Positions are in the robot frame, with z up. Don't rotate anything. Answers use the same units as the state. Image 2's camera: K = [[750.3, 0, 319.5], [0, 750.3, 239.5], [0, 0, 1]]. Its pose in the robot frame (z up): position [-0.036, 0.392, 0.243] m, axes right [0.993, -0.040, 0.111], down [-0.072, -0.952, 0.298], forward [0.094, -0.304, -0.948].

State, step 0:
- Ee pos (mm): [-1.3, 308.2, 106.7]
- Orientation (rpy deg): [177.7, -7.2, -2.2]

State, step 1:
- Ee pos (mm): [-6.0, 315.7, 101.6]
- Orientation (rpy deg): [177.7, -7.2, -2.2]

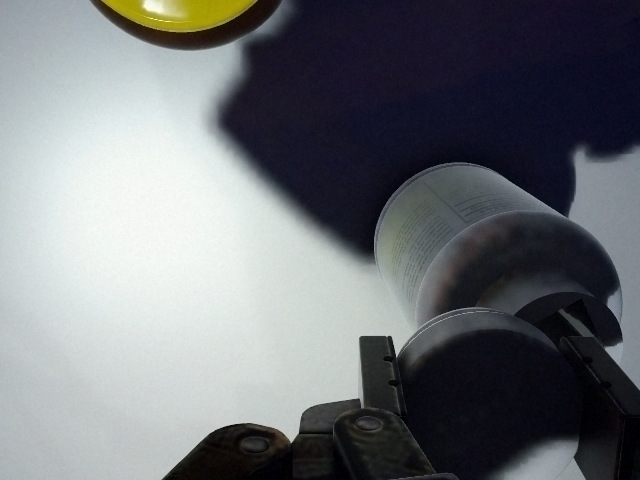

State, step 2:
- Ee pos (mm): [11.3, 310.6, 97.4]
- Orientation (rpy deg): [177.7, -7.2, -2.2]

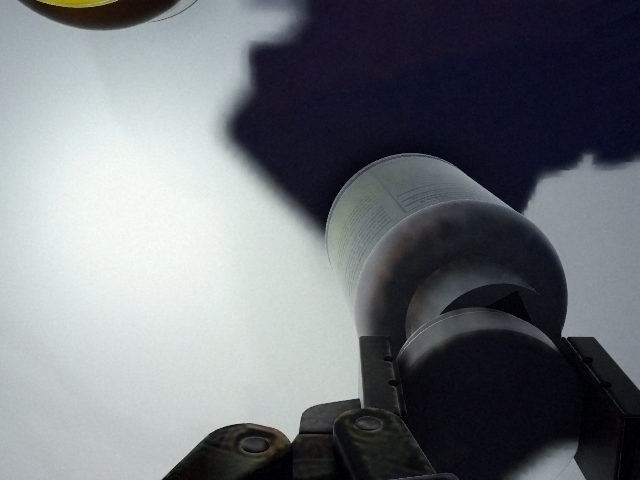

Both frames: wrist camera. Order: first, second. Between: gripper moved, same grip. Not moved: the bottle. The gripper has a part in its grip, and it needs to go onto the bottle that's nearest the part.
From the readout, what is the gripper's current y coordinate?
310.6 mm
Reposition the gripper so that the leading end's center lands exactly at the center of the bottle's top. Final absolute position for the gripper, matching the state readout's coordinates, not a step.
[17.8, 316.0, 91.9]
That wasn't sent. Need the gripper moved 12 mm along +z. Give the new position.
[11.3, 310.6, 109.4]
